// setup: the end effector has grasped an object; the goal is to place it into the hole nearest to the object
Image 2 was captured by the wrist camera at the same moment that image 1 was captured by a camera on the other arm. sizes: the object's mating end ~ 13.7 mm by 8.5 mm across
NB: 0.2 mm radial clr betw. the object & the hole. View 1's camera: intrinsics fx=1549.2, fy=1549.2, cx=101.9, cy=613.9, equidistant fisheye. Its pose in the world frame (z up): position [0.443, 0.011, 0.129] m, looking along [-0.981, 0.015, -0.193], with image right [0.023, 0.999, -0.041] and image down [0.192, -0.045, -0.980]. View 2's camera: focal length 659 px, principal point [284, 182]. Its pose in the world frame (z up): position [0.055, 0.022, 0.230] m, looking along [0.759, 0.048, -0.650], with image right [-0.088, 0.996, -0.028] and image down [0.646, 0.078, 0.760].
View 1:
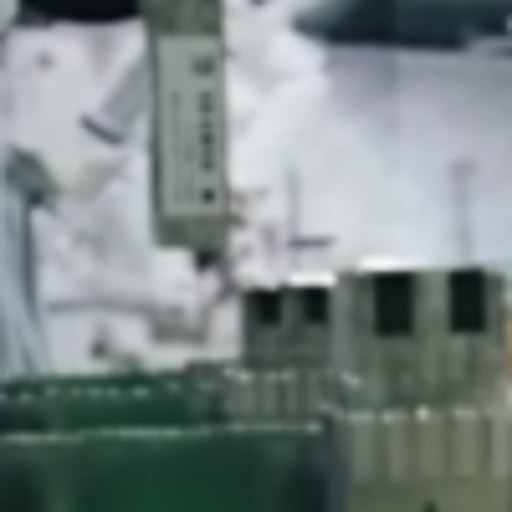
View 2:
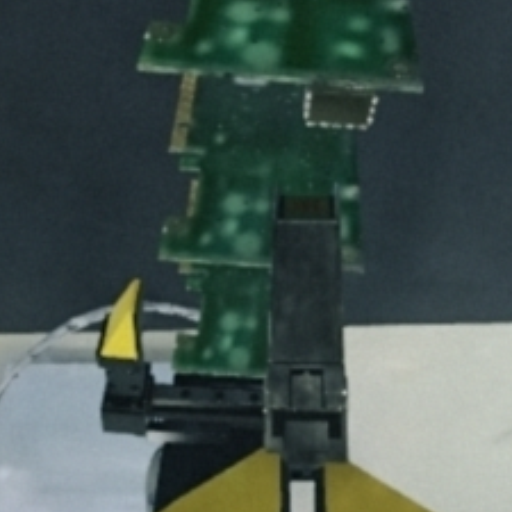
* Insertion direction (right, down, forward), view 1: [0.04, 0.98, 0.19]
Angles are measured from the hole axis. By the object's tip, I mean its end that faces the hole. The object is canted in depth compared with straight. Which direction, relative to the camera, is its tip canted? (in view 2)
Toward the camera
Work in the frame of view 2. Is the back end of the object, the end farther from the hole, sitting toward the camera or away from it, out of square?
Away from it
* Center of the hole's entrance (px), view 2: [339, 109]
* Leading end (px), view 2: [306, 192]
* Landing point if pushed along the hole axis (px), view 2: [307, 126]
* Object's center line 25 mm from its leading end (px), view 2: [306, 297]
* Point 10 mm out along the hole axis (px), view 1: [225, 303]
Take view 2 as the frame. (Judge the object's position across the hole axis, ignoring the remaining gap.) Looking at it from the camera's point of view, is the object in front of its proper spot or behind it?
behind
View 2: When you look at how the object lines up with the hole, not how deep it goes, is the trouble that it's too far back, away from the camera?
Yes
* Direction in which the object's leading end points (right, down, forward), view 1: [0.03, 0.97, 0.25]
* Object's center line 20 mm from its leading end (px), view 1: [186, 139]
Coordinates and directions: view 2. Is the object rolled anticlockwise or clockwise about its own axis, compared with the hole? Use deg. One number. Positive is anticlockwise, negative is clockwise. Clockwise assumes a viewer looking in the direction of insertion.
7
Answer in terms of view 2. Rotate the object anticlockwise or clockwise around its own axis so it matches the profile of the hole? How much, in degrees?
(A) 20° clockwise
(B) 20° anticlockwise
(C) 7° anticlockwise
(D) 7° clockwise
D
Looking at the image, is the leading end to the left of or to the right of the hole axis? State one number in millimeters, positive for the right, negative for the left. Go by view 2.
-7.5
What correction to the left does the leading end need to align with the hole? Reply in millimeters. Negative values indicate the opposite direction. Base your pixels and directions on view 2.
-7.5
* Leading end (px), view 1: [189, 249]
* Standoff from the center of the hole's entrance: 19.9 mm
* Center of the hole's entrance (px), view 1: [227, 357]
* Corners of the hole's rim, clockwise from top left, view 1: [187, 357], [261, 355], [268, 356], [191, 359]
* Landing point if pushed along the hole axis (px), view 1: [193, 359]
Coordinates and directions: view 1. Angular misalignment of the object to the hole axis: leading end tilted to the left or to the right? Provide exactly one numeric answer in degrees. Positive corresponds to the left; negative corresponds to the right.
1
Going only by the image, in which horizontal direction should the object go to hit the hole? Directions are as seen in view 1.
Rightward
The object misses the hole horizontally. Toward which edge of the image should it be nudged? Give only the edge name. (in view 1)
right
